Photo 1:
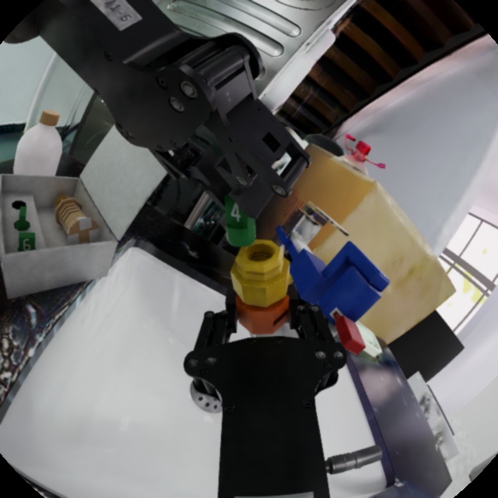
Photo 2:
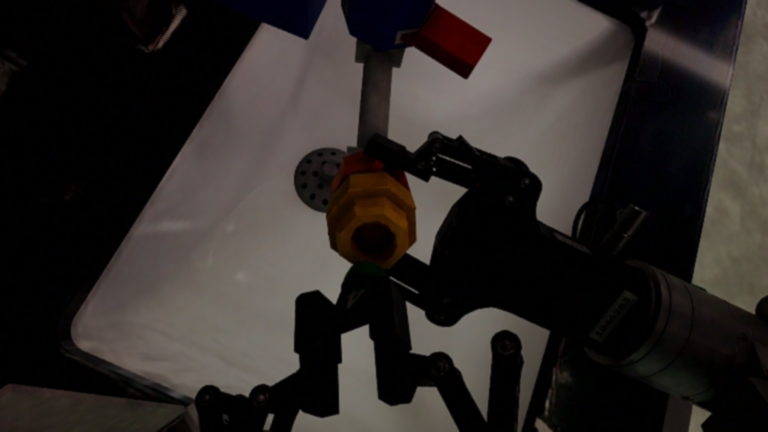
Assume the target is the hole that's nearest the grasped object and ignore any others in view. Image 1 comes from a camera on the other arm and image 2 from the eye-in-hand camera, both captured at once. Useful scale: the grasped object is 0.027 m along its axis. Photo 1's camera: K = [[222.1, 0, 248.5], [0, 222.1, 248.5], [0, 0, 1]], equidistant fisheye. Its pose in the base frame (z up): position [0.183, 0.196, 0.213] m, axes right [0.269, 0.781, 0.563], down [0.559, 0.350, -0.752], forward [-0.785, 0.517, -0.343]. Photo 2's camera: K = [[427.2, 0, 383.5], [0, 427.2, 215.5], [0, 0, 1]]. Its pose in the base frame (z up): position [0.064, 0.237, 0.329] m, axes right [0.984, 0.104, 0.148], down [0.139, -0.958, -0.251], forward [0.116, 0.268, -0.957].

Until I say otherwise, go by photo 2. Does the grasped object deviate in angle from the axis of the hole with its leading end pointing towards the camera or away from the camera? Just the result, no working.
away
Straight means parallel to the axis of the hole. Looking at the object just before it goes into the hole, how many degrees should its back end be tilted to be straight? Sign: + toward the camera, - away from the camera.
-7°
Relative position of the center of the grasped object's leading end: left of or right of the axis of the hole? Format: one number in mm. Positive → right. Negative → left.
-2.2
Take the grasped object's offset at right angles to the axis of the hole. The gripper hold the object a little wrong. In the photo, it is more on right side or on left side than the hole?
Left side
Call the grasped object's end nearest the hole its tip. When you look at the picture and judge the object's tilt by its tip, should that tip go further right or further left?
The tip should go further left.
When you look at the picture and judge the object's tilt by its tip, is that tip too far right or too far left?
The tip is too far right.
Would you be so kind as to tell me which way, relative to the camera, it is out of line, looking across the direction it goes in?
Away from the camera
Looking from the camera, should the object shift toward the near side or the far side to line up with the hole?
Near side
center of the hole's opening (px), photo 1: (259, 251)
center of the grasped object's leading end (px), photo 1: (241, 241)
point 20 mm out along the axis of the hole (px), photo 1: (257, 222)
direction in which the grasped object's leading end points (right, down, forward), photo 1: [0.04, 0.90, 0.44]
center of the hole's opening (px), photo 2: (372, 243)
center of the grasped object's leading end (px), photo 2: (367, 278)
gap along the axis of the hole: 9.4 mm
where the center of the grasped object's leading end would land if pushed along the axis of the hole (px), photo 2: (367, 265)
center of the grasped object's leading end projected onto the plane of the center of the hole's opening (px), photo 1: (243, 254)
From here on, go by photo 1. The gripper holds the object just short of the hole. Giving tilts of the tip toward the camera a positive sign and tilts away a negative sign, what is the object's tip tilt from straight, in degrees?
+11°
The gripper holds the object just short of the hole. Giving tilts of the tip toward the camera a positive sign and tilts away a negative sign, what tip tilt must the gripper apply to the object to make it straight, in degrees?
-11°
